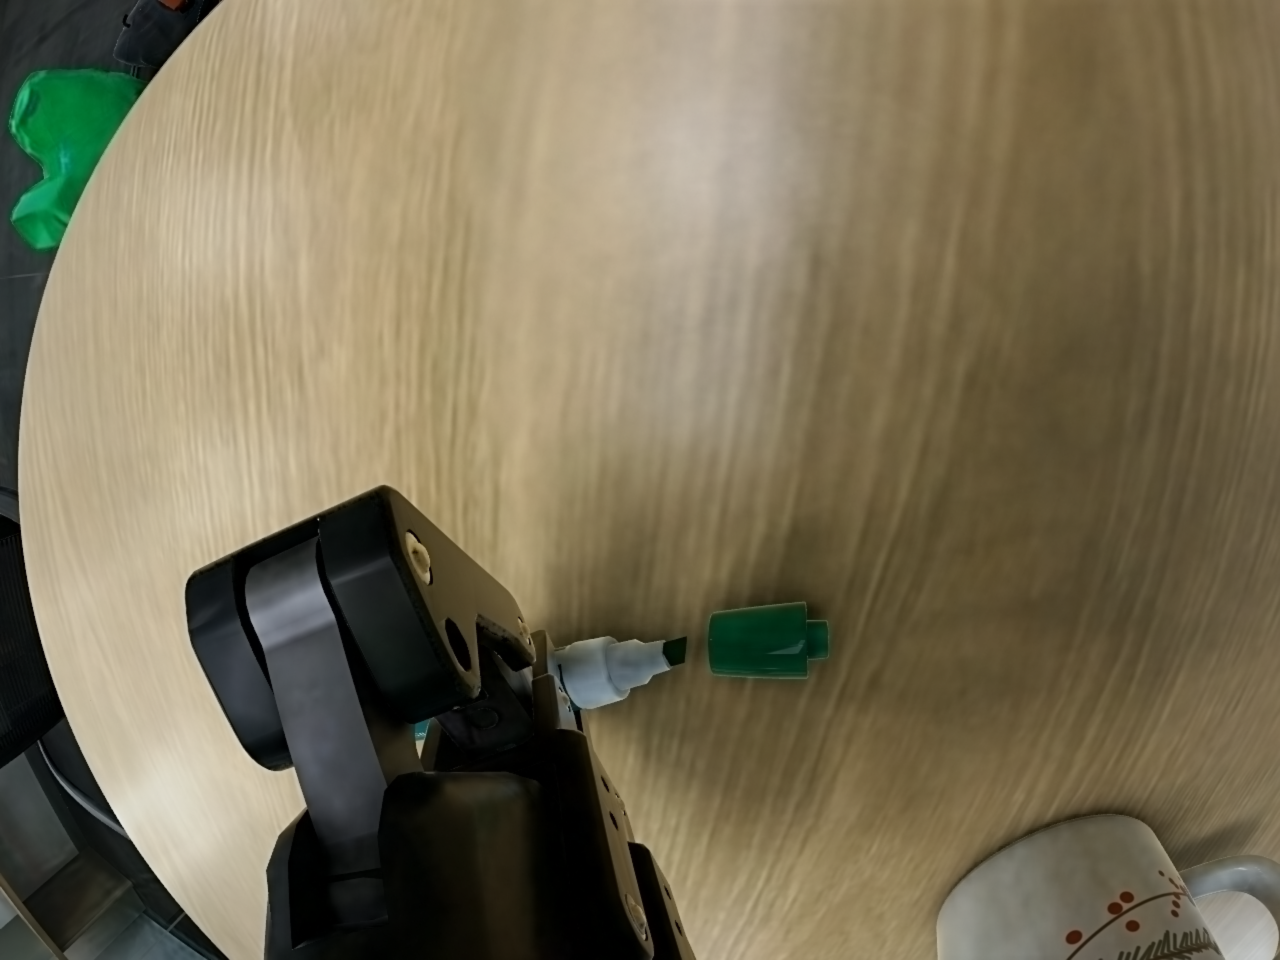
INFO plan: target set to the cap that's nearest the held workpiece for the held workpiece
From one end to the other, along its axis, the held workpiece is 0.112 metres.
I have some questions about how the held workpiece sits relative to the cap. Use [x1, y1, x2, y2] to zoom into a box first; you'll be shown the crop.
[560, 550, 730, 720]
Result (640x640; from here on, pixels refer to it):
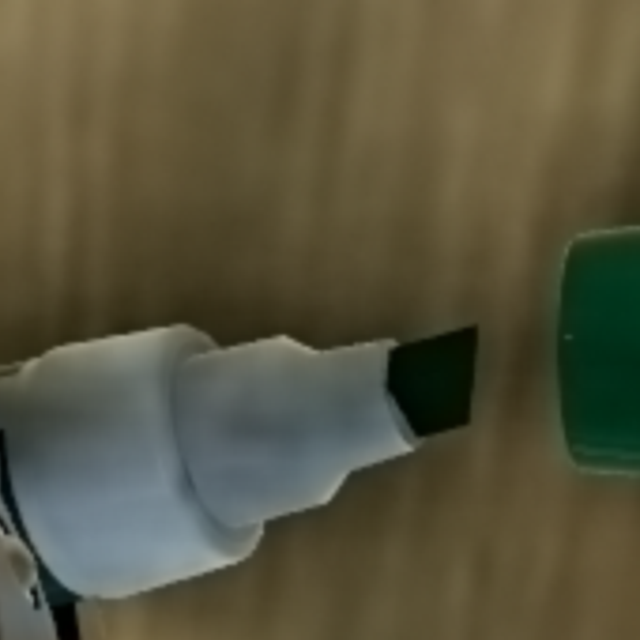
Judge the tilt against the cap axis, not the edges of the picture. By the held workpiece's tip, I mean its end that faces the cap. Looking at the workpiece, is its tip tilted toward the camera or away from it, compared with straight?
toward
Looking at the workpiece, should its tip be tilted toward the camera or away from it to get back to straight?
away
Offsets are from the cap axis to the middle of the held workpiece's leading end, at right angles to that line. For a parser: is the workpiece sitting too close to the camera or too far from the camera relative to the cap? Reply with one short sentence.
It is too close to the camera.
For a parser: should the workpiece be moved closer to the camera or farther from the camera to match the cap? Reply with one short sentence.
It should be moved farther from the camera.
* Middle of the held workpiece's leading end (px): (485, 359)
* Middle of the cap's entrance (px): (575, 352)
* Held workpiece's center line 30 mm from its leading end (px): (63, 466)
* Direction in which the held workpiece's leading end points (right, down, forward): [0.91, -0.32, -0.27]
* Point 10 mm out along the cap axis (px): (426, 355)
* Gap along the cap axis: 4.3 mm
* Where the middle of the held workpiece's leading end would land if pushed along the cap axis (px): (554, 357)
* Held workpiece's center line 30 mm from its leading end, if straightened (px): (34, 359)
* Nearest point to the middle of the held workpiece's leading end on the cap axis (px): (510, 354)
